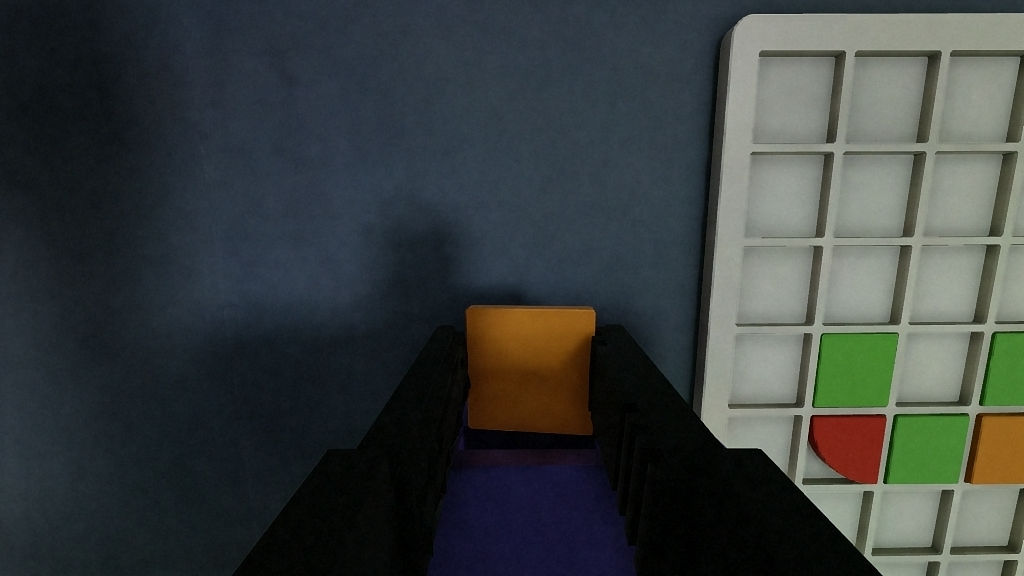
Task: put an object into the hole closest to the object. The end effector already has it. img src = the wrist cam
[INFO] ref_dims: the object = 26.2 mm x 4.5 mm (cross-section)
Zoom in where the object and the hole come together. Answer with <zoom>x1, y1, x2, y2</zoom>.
<zoom>380, 250, 700, 570</zoom>
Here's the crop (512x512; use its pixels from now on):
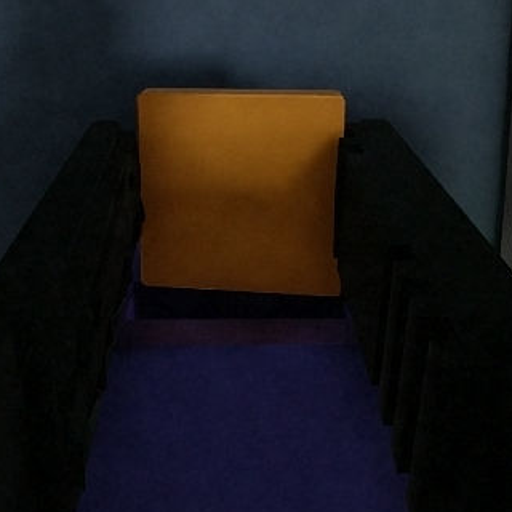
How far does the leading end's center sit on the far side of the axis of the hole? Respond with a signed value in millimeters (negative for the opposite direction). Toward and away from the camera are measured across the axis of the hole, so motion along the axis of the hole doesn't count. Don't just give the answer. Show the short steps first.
Leading end at [239, 283], hole at [241, 298]
Gap along the axis ≈ 3.3 mm
Pushed straight in, it lands at [239, 306]
Its miss has a component of 7.4 px to the near side
Scale that way ≈ 4.15 px/mm
Offset = 7.4 / 4.15 = 1.8 mm
So: -1.8
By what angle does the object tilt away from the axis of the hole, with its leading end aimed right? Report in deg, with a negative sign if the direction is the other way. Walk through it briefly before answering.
Leading end at [239, 283]
20 mm back along its center line: [239, 138]
If it were straight, that would be at [240, 139]
The difference has a component of 0.6 px left
At about 7.69 px/mm, that's 0.6 / 7.69 = 0.1 mm
Its tail end leans asin(0.1 / 20) = 0° that way
So: 0
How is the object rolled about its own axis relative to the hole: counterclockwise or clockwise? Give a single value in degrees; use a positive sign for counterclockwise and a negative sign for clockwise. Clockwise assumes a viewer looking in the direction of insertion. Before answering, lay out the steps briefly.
Across its leading end, its midline runs from [144, 278] to [339, 288]
Matched to the hole, that would run from [142, 284] to [337, 282]
So it's rolled about 7° clockwise
So: -7
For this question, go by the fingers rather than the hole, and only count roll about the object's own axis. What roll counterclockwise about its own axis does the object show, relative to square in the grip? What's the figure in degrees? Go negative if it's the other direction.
-6
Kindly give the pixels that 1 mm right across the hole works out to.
7.2
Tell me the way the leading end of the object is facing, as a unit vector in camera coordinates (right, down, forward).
[0.01, 0.99, 0.12]
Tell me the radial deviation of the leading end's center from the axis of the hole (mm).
1.8 mm
